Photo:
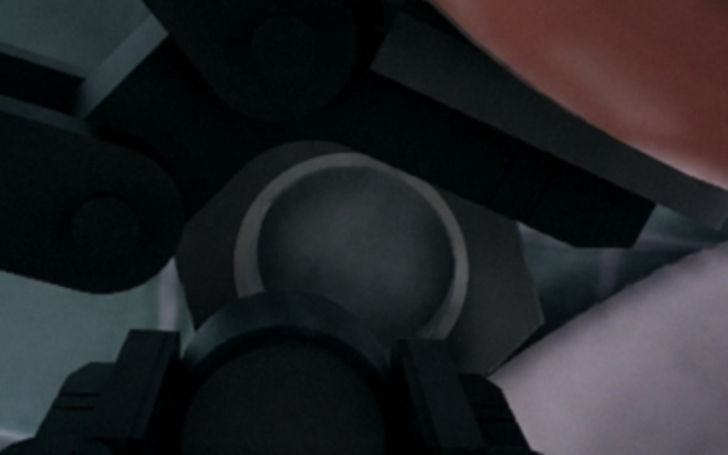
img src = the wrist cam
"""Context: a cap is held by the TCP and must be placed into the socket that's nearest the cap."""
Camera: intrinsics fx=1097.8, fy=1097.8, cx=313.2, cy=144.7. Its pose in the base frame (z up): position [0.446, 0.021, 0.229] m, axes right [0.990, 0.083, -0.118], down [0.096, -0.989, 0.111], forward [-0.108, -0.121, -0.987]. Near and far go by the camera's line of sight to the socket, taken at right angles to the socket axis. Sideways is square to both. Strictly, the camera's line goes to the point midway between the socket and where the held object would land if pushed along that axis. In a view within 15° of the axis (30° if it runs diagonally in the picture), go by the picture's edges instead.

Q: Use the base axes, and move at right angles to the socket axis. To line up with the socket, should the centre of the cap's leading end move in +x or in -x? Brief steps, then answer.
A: Move right ≈ 2.0 mm, along [0.96, -0.29, 0.00]
Move away from the camera ≈ -17.7 mm, along [-0.29, -0.96, 0.00]
x: 2.0 × 0.96 + -17.7 × -0.29 = 7.1 mm
Final answer: +x
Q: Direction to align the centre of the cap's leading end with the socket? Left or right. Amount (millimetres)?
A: 2.0 mm right
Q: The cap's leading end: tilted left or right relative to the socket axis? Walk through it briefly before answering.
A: Leading end at (283, 391)
10 mm back along its center line: (284, 421)
If it were straight, that would be at (273, 416)
The difference has a component of 12.2 px right
At about 7.48 px/mm, that's 12.2 / 7.48 = 1.6 mm
Its rear end leans asin(1.6 / 10) = 9° that way, so its leading end points left
Final answer: Left
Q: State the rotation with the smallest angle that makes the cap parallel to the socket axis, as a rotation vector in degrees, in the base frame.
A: [-3, -9, 0]
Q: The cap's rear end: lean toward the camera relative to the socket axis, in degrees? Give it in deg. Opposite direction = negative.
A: -1
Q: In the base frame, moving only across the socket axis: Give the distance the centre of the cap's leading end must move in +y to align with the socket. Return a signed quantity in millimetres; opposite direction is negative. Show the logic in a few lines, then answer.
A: Move right ≈ 2.0 mm, along [0.96, -0.29, 0.00]
Move away from the camera ≈ -17.7 mm, along [-0.29, -0.96, 0.00]
y: 2.0 × -0.29 + -17.7 × -0.96 = 16.4 mm
Final answer: 16.4
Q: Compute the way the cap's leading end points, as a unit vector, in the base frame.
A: [-0.15, 0.06, -0.99]
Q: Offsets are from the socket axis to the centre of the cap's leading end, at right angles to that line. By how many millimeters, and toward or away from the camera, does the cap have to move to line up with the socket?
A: 17.7 mm toward the camera.
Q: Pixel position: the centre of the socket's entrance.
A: (349, 269)
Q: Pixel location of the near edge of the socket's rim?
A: (389, 173)
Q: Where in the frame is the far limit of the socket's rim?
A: (310, 362)
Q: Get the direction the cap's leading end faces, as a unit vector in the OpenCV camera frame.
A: [-0.03, -0.18, 0.98]
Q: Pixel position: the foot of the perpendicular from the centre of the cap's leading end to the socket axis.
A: (343, 285)
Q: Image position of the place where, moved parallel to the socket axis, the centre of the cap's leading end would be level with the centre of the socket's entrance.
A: (293, 369)
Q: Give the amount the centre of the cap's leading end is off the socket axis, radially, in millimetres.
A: 17.8
